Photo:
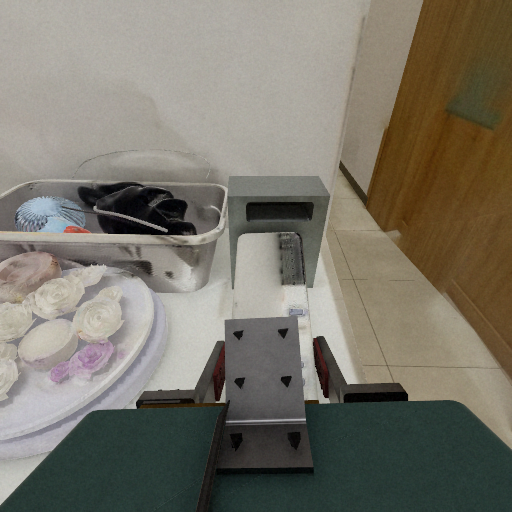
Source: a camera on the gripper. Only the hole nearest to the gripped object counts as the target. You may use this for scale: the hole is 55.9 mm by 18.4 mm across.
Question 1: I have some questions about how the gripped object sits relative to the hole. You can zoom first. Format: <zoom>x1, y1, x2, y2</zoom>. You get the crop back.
<zoom>200, 160, 360, 320</zoom>
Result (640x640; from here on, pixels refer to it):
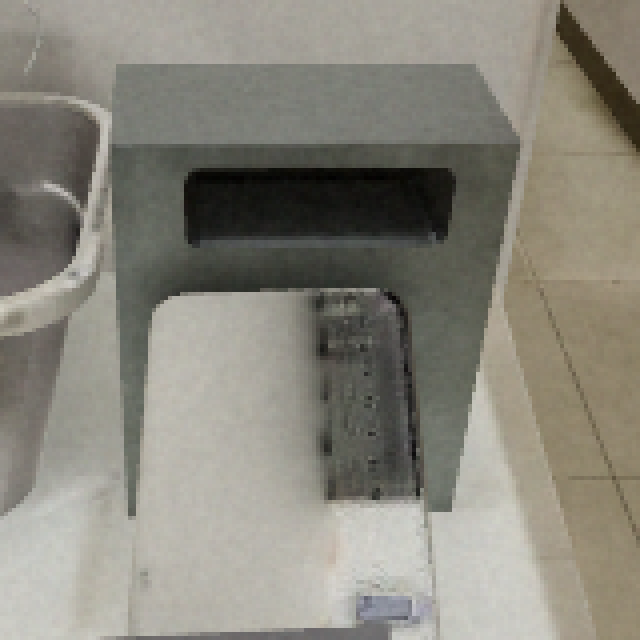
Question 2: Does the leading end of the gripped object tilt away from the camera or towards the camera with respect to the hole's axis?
Towards
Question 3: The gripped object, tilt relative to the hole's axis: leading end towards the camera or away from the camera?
Towards
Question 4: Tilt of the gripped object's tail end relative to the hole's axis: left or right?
Left
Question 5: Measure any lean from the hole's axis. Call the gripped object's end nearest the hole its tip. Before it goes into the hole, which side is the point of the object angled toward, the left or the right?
It's angled toward the right.
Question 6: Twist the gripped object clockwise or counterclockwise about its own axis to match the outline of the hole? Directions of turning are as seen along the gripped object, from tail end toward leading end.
Clockwise
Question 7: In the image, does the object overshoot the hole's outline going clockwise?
No.
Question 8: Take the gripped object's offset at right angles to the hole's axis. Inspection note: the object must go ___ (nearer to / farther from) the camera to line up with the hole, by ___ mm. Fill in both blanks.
Nearer to, 19.0 mm
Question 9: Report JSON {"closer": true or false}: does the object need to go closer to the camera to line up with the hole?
{"closer": true}
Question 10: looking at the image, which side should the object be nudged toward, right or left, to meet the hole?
right
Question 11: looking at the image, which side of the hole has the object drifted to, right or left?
left
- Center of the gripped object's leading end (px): (279, 307)
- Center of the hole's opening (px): (318, 208)
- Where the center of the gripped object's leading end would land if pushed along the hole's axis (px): (277, 294)
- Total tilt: 21°
